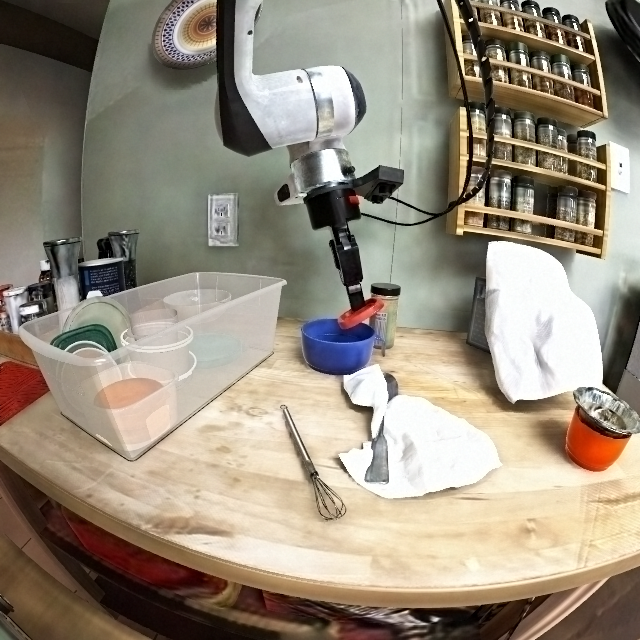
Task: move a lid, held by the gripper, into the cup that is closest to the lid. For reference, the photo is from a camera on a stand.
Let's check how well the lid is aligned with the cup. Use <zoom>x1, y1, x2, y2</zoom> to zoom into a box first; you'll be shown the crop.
<zoom>270, 220, 470, 420</zoom>
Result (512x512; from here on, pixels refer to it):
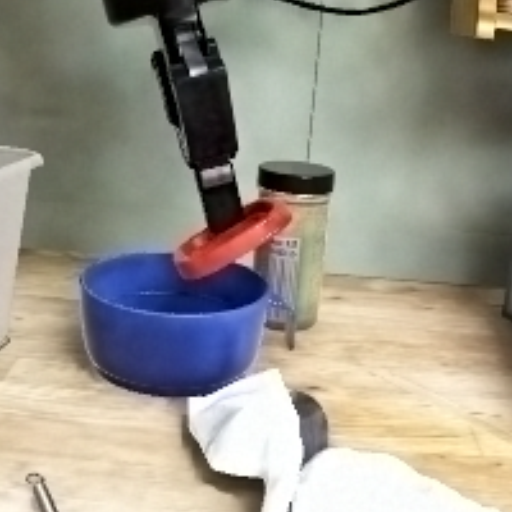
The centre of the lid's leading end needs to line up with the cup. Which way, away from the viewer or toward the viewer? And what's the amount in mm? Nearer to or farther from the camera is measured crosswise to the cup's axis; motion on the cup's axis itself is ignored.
Can't tell exactly from this view: somewhere between 3 mm toward and 15 mm away. A closer look or another angle would help.
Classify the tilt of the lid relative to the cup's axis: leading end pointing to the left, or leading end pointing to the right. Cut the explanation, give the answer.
Right
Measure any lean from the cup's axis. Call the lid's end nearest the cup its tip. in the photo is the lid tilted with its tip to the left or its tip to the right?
right
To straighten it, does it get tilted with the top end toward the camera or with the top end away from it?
Top toward
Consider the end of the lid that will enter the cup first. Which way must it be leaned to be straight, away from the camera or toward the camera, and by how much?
Away from the camera, 3.2°
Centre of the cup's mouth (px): x=174, y=280
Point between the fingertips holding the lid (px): x=227, y=226
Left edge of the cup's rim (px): x=84, y=274
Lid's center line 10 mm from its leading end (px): x=223, y=229
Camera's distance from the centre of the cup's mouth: 46.7 cm
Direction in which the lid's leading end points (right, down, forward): [0.51, 0.84, 0.16]
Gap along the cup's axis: 24 mm
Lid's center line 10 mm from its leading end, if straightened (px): x=233, y=227
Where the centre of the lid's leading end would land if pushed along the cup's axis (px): x=229, y=287
